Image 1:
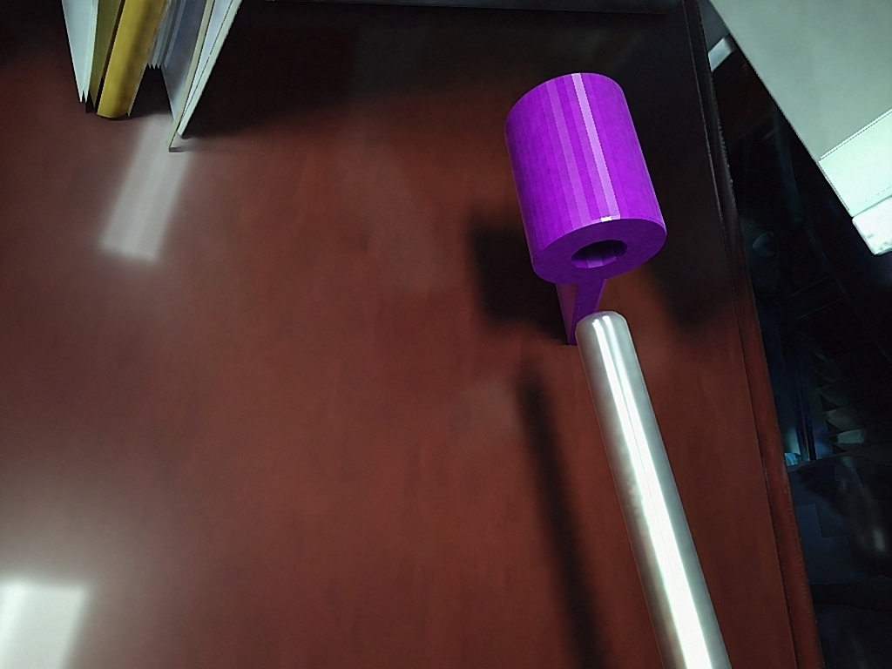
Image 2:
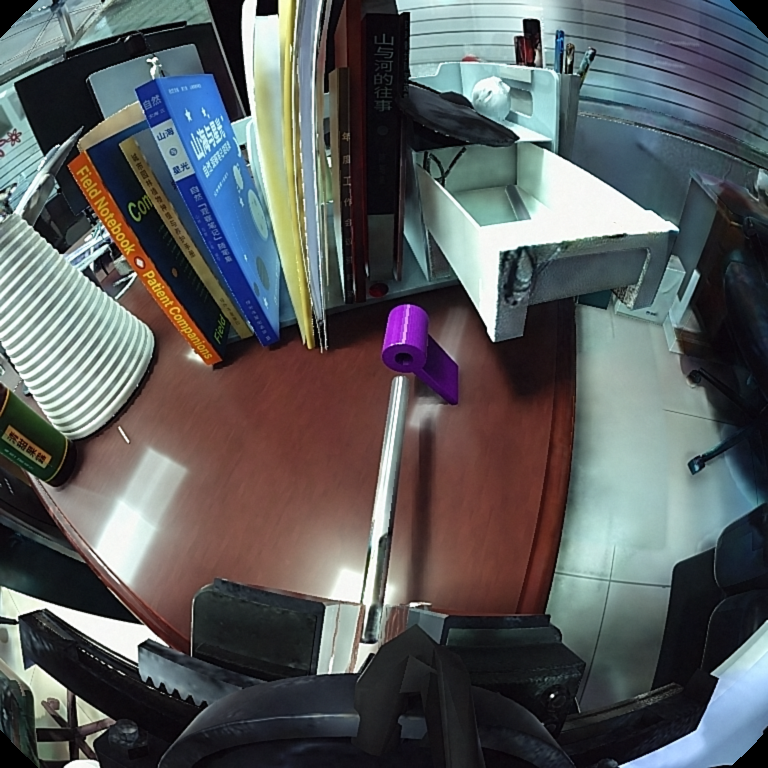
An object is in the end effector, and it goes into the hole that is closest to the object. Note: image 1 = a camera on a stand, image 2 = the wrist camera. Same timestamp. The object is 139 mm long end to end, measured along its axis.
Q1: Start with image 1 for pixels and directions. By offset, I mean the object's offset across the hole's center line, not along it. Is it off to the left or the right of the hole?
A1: left

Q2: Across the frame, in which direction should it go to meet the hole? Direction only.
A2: right

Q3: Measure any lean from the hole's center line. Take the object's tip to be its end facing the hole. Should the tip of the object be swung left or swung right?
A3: It should be swung right.

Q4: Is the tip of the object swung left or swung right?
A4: It's swung left.

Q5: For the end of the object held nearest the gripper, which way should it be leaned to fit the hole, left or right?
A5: left

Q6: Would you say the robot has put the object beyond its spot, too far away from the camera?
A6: Yes
